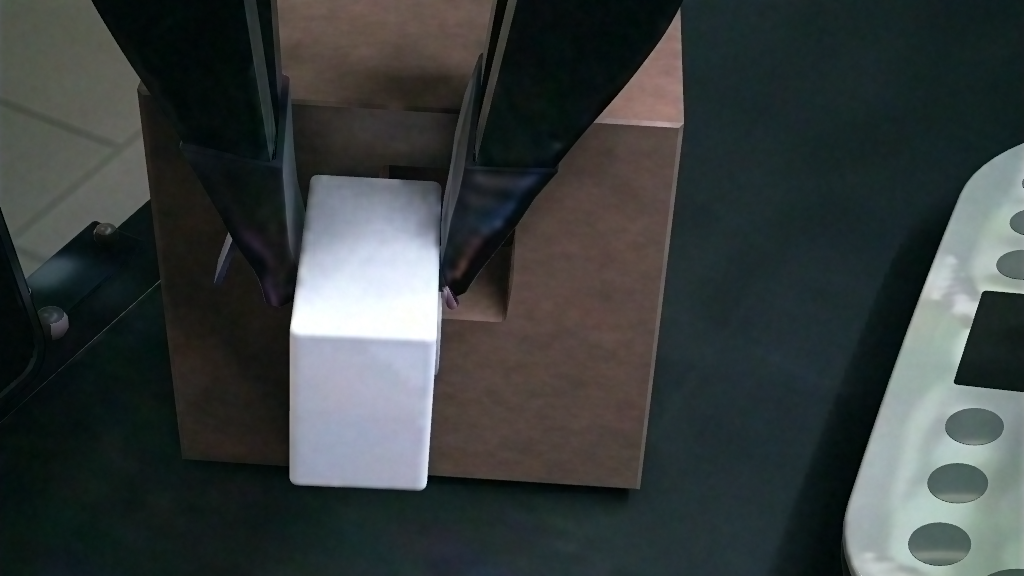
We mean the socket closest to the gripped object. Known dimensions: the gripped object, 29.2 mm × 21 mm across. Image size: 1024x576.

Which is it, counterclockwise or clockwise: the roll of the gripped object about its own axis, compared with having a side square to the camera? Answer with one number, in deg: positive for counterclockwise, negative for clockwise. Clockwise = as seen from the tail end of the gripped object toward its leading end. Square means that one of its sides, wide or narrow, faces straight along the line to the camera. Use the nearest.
2
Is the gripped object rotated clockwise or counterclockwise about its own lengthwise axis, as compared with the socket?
Clockwise
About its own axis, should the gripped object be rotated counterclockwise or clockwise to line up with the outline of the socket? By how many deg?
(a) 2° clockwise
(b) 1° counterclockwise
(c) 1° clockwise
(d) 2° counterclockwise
d
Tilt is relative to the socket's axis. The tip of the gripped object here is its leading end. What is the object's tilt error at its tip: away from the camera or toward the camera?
The tip is off by 3° away from the camera.
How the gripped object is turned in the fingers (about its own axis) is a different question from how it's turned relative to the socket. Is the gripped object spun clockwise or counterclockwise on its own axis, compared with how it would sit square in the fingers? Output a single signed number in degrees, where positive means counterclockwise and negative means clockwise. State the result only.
1
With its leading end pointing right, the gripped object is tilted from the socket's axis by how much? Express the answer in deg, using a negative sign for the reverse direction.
-4
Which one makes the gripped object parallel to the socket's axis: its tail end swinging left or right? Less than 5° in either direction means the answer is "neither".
neither
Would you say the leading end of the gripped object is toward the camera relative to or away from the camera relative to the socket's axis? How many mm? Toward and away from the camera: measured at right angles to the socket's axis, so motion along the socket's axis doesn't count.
0 mm
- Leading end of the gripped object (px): x=373, y=253
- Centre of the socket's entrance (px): x=445, y=246
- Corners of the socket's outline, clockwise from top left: x=374, y=164, x=518, y=173, x=511, y=322, x=376, y=314
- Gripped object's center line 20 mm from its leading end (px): x=366, y=337
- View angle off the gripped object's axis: 37°
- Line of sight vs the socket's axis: 39°
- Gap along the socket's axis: 5 mm
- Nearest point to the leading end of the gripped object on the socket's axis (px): x=442, y=267
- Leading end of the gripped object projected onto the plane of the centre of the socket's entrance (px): x=377, y=232
